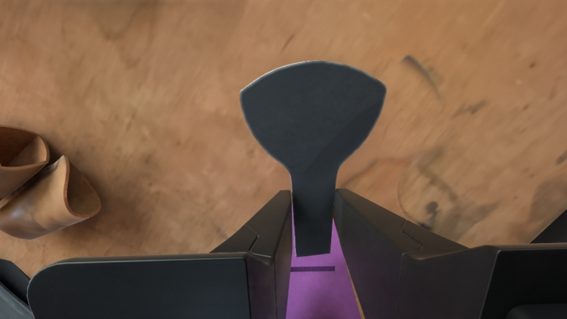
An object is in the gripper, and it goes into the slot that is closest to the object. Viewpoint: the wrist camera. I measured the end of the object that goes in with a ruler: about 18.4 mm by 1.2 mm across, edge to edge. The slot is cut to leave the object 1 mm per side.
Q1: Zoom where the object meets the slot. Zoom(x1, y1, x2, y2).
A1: zoom(160, 9, 470, 319)
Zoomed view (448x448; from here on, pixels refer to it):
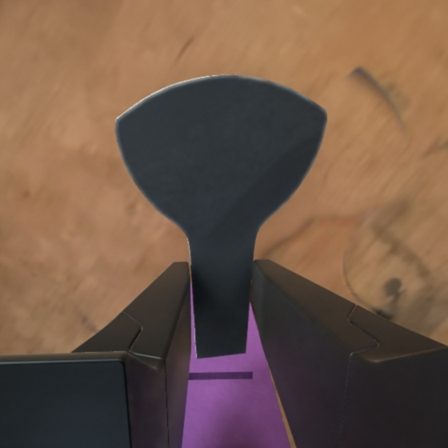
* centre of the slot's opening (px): (219, 375)
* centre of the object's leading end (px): (220, 354)
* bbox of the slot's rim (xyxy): [185, 371, 254, 380]
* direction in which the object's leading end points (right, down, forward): [0.03, 0.94, 0.34]
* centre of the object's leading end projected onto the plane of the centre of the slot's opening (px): (220, 390)
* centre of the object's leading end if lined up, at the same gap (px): (219, 341)
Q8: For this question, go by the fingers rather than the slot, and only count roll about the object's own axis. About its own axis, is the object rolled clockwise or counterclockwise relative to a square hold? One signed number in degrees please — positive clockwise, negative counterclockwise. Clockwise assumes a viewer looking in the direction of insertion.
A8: -6.7
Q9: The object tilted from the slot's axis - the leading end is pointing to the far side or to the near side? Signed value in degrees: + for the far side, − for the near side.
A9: 0.3
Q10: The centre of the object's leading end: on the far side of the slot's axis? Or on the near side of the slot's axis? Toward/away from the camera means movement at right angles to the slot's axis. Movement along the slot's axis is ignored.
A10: near side
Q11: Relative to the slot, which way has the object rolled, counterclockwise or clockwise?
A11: counterclockwise
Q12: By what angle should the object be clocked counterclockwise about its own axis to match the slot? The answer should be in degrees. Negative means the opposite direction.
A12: -8.0
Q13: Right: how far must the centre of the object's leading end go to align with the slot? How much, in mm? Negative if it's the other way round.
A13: -0.4
